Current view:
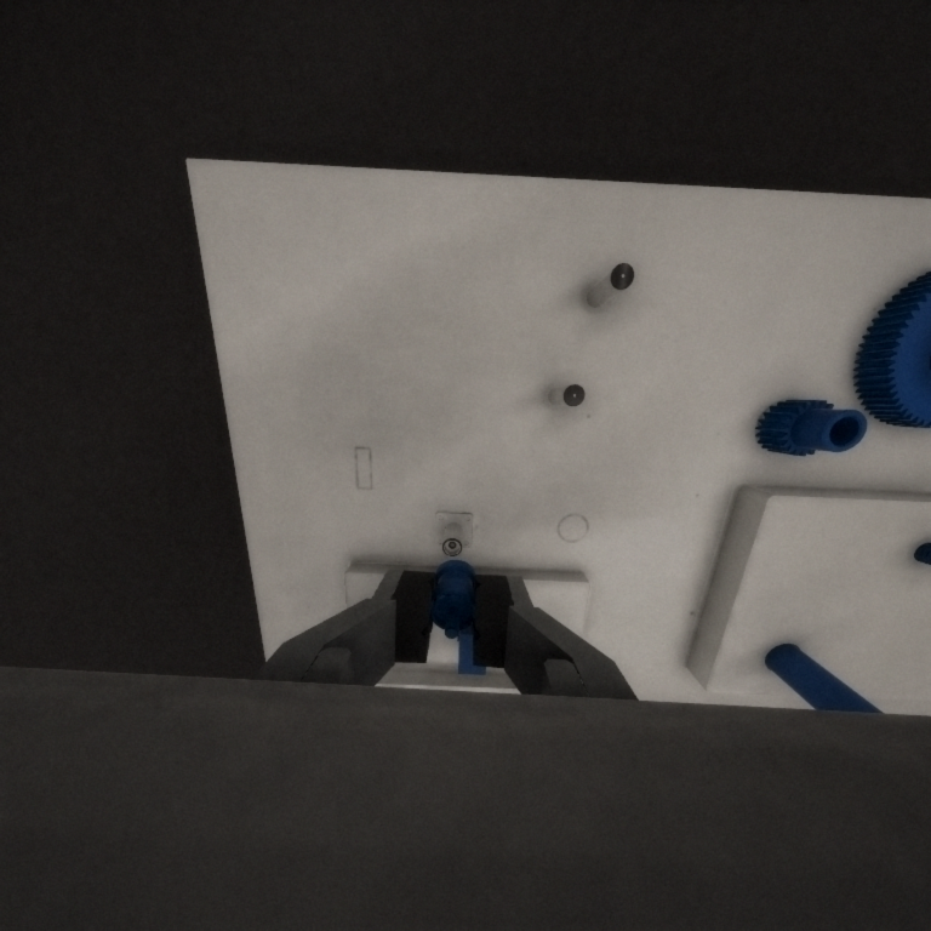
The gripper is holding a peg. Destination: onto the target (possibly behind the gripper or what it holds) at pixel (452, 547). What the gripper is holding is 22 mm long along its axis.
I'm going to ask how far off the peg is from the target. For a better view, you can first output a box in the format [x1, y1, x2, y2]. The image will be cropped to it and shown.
[380, 490, 550, 660]
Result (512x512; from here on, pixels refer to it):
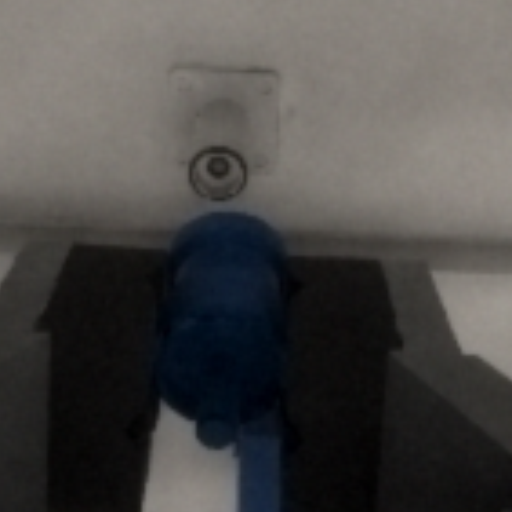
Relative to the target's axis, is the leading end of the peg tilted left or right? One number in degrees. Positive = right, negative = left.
1
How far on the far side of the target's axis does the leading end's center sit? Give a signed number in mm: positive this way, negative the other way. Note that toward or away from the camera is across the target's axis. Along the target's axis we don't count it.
-2.2
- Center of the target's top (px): (217, 175)
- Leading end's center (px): (227, 266)
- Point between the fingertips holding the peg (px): (225, 305)
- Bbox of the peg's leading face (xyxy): [162, 208, 293, 322]
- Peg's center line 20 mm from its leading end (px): (216, 412)
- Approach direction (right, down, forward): [0.00, -0.23, 0.97]
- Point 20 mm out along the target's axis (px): (209, 267)
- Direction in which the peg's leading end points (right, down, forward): [0.01, -0.23, 0.97]
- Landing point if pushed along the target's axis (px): (233, 162)
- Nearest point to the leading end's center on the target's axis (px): (207, 282)
